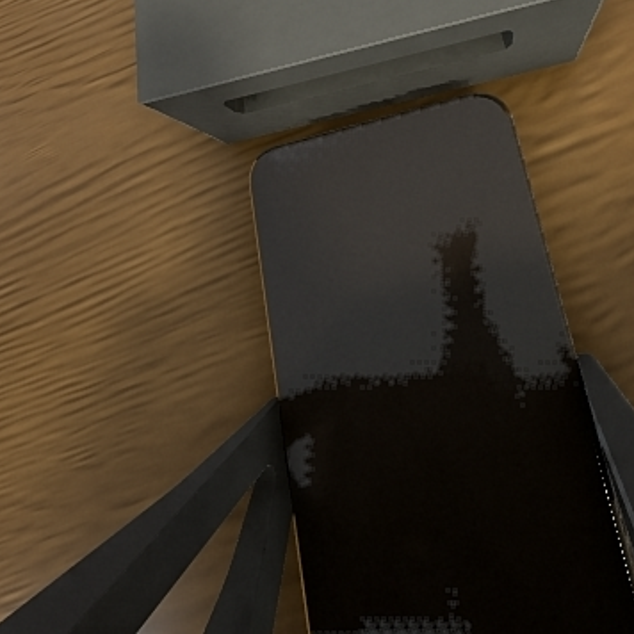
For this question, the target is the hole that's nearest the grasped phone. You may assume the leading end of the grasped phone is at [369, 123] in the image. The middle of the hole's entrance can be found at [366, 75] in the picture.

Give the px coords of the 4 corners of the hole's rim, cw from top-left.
[219, 102], [514, 28], [511, 48], [239, 115]
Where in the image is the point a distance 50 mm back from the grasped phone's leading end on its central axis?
[407, 315]
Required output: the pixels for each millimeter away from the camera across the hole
1.5
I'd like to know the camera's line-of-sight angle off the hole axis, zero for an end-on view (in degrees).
66.7°
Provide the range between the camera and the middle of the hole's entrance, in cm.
13.1 cm
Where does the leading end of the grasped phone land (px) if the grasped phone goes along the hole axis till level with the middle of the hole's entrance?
[363, 87]
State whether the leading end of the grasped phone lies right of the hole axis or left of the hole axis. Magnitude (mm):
left, 1.6 mm
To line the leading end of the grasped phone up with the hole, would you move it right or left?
right
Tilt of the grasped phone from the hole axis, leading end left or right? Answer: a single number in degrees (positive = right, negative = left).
-0.6
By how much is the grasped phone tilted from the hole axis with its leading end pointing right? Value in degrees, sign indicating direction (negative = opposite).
-0.6
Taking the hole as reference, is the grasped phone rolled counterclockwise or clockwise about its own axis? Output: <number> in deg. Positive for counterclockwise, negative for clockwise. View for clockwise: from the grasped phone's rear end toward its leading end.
+7.0
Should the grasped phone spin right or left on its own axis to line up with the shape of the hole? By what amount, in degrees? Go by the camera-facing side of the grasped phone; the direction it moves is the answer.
right, 7.0°
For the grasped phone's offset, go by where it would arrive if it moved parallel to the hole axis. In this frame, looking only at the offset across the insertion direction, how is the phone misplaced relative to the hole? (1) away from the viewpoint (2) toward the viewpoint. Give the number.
1
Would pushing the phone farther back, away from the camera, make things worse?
Yes
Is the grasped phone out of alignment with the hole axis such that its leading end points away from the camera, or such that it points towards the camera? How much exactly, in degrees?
towards, 3.9°
